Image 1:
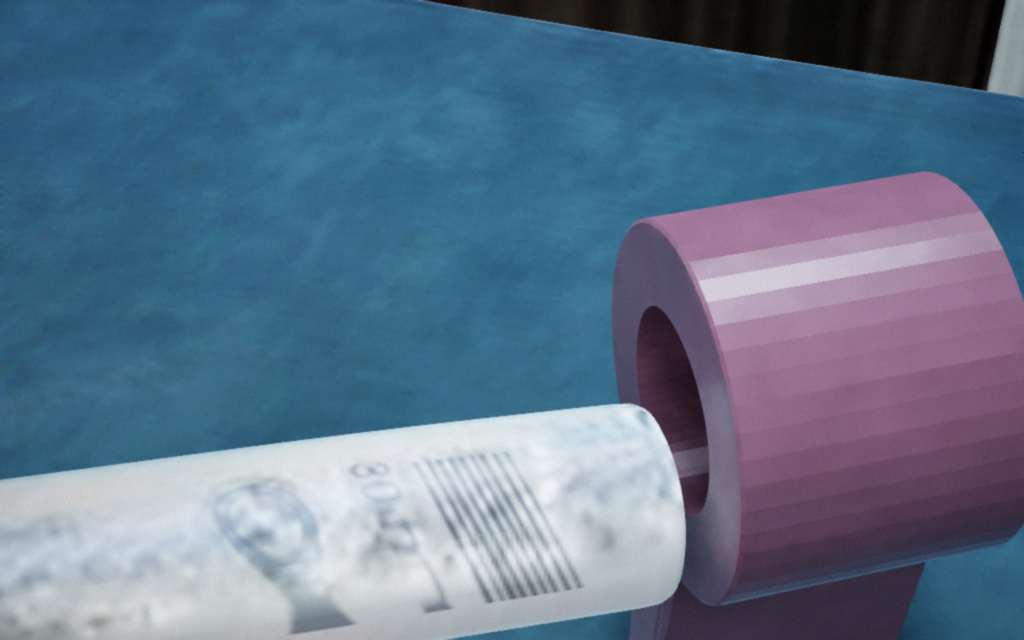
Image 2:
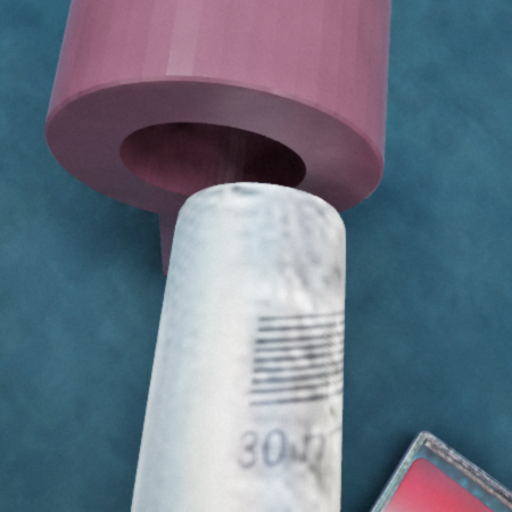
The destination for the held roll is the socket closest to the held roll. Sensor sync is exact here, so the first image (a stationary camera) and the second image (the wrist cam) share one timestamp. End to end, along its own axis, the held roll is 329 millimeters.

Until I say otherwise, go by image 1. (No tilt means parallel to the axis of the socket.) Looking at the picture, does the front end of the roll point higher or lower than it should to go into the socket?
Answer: lower

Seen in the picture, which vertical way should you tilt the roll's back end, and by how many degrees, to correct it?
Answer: Down, 3°

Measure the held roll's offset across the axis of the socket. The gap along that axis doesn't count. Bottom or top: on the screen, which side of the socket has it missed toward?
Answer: bottom

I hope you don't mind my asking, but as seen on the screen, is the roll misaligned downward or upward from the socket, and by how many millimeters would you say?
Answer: Downward, 15 mm

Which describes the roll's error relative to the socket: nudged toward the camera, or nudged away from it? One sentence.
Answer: It's nudged toward the camera.

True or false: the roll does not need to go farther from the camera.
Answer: False

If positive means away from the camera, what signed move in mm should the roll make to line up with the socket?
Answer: +1 mm

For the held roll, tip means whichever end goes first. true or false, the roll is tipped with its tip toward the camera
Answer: false

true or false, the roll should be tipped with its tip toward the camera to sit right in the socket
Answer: true
